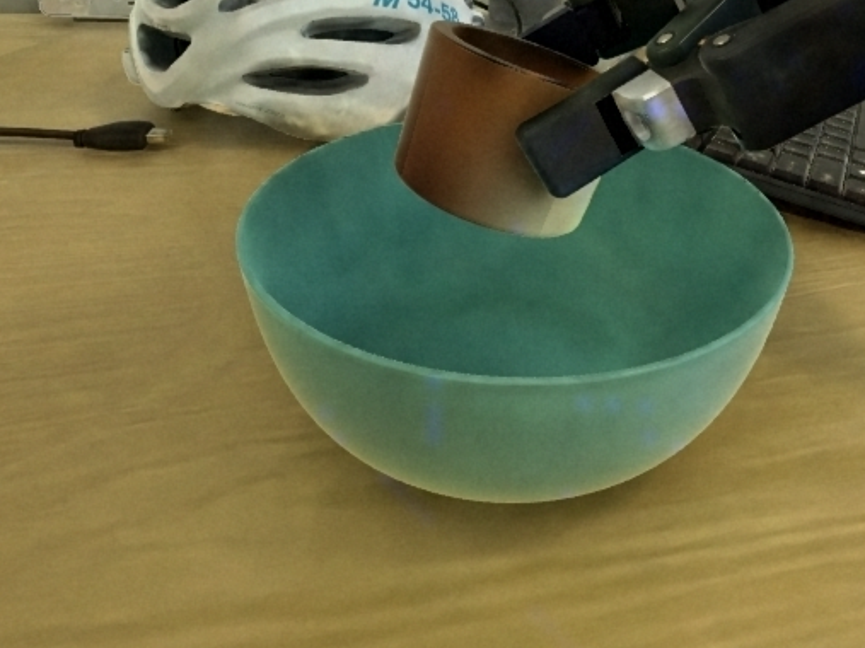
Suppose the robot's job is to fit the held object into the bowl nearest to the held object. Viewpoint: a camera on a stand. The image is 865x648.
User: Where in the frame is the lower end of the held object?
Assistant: (486, 193)
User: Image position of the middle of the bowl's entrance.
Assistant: (521, 203)
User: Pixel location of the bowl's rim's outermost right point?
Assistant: (774, 210)
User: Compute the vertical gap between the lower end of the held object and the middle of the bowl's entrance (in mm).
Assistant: 9.3 mm
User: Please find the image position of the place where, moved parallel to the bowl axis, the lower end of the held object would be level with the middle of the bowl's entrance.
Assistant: (486, 220)
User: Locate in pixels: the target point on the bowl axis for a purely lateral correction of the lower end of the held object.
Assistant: (523, 177)
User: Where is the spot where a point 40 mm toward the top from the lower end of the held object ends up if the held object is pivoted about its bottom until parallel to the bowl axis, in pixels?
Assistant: (490, 65)
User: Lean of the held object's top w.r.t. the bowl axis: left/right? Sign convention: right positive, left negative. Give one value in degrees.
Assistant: 17
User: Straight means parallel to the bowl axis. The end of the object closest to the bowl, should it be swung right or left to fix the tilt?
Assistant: It should be swung right.
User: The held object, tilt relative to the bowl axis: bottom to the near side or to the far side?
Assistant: Near side
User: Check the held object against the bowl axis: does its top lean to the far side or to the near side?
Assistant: Far side
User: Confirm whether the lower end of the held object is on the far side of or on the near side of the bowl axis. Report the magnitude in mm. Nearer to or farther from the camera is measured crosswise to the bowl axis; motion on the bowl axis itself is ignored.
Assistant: Near side, 12.4 mm
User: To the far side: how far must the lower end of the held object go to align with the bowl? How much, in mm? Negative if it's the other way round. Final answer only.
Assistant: 12.4
